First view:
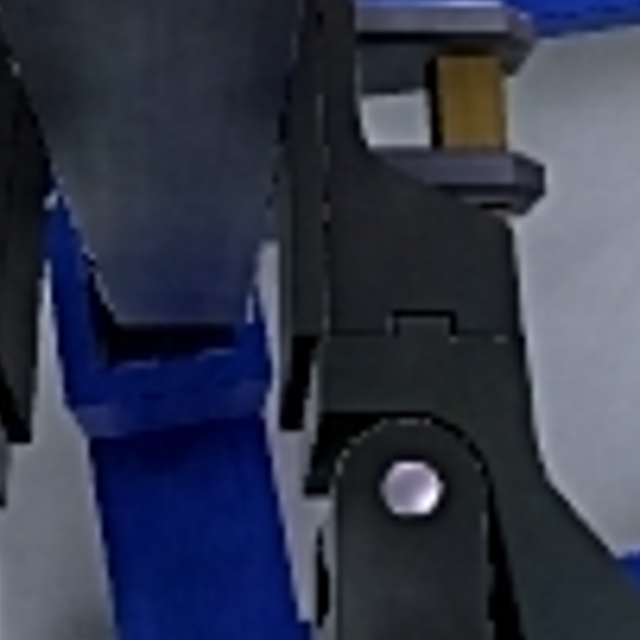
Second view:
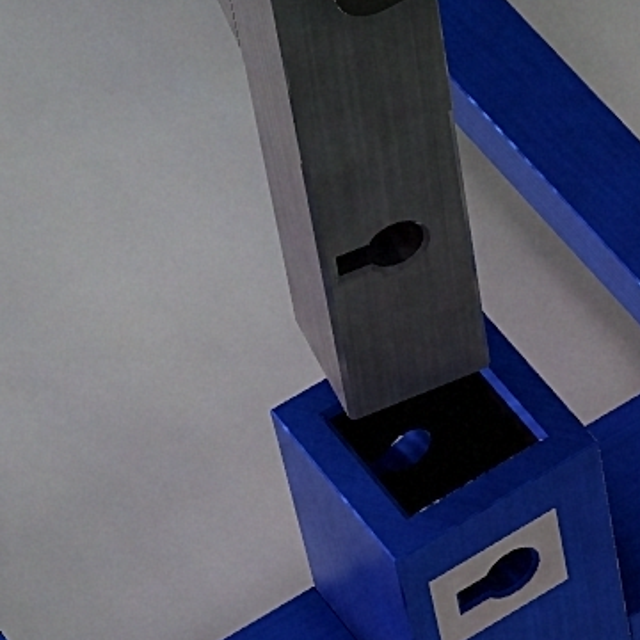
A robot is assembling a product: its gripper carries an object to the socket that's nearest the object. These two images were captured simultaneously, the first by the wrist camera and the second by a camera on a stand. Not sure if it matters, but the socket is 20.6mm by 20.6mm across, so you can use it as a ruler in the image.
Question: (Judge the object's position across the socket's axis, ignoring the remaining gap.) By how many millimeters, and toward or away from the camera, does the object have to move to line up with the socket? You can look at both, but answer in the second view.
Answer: 4 mm toward the camera.

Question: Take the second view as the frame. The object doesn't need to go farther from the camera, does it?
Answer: No, it doesn't.

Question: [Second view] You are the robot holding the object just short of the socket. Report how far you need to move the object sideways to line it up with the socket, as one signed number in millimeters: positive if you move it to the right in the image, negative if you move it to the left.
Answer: +3 mm

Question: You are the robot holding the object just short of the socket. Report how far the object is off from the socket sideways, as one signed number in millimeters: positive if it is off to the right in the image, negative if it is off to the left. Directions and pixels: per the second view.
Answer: -3 mm

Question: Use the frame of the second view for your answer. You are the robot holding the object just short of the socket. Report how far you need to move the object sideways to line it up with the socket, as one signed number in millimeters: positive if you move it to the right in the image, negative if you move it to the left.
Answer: +3 mm

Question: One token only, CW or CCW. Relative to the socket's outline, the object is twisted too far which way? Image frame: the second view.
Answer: CW

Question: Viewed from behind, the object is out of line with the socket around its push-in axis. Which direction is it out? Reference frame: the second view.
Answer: Clockwise
